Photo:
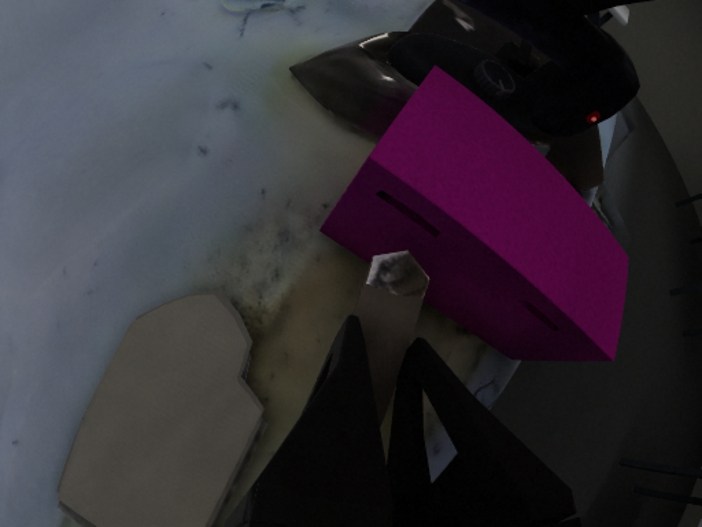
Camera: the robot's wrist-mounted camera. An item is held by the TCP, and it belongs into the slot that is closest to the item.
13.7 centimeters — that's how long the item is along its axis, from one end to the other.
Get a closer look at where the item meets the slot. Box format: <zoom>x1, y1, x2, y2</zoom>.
<zoom>210, 100, 510, 400</zoom>
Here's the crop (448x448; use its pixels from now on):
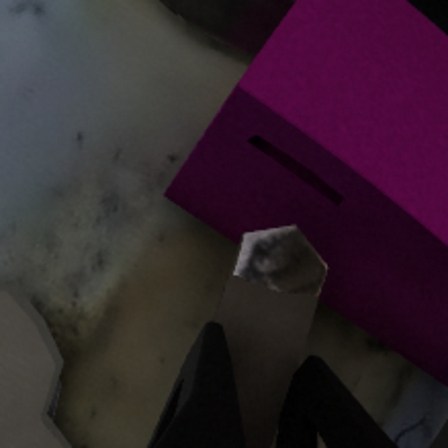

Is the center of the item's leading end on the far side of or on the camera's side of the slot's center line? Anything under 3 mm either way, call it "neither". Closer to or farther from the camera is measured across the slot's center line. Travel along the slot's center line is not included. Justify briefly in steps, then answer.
Leading end at (294, 225), slot at (299, 170)
Gap along the axis ≈ 5.8 mm
Pushed straight in, it lands at (303, 207)
Its miss has a component of 31.0 px away from the camera
Scale that way ≈ 2.02 px/mm
Offset = 31.0 / 2.02 = 15.3 mm
=> Far side

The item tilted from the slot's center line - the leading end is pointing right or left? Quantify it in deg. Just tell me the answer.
11° left

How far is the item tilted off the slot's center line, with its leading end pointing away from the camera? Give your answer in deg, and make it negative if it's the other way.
-11

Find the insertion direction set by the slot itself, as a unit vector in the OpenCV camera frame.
[0.48, -0.81, 0.33]

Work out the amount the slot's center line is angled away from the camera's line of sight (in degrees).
58

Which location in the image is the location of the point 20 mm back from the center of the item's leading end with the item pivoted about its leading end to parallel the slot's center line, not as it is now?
(259, 291)
